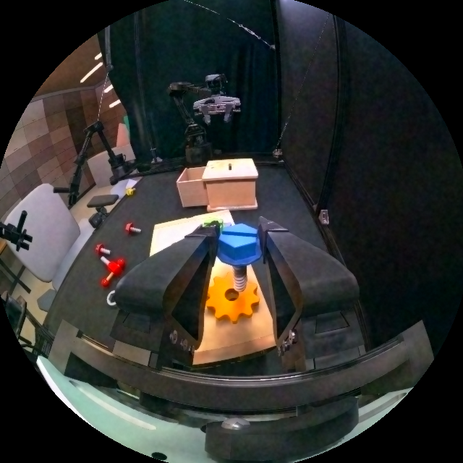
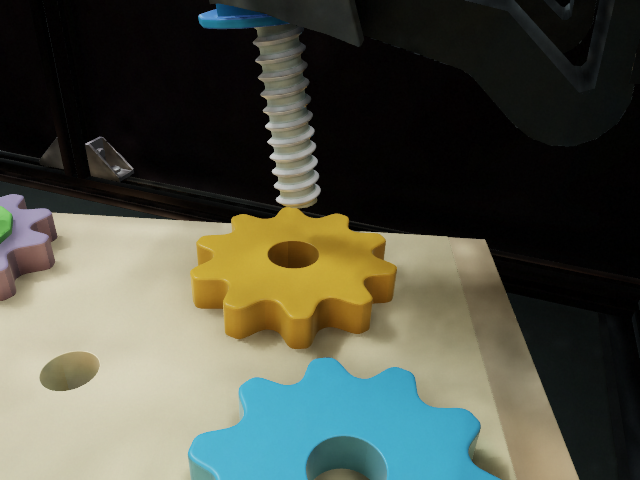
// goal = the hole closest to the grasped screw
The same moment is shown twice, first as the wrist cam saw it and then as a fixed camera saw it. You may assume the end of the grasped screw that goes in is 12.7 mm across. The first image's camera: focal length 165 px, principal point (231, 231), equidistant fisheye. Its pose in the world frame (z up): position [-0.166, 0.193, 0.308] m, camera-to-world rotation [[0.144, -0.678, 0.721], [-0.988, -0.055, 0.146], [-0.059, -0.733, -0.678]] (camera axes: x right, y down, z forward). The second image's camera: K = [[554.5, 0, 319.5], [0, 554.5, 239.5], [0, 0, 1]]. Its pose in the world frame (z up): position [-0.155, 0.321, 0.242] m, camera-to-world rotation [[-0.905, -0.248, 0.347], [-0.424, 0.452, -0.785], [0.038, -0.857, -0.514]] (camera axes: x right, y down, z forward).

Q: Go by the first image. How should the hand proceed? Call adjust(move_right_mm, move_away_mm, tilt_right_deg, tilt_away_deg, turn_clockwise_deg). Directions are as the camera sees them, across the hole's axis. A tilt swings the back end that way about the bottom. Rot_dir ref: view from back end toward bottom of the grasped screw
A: adjust(-8.4, -1.6, -1, -8, 0)
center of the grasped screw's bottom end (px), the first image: (240, 287)
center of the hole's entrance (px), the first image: (231, 294)
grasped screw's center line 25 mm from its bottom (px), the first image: (239, 268)
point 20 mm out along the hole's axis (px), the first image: (230, 284)
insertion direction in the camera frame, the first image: [0.06, 0.73, 0.68]
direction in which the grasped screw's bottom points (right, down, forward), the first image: [0.05, 0.82, 0.57]
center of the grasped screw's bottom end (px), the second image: (296, 202)
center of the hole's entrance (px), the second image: (293, 253)
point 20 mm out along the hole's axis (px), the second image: (294, 185)
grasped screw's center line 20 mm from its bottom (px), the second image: (287, 129)
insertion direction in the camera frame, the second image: [-0.04, 0.86, 0.51]
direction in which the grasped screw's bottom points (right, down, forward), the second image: [0.10, 0.88, 0.47]
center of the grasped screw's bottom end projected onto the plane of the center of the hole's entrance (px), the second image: (296, 237)
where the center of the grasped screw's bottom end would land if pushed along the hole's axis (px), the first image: (240, 292)

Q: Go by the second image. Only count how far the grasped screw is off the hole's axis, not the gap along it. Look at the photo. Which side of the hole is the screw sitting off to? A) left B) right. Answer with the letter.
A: B

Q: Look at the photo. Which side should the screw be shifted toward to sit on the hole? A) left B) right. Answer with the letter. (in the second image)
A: A
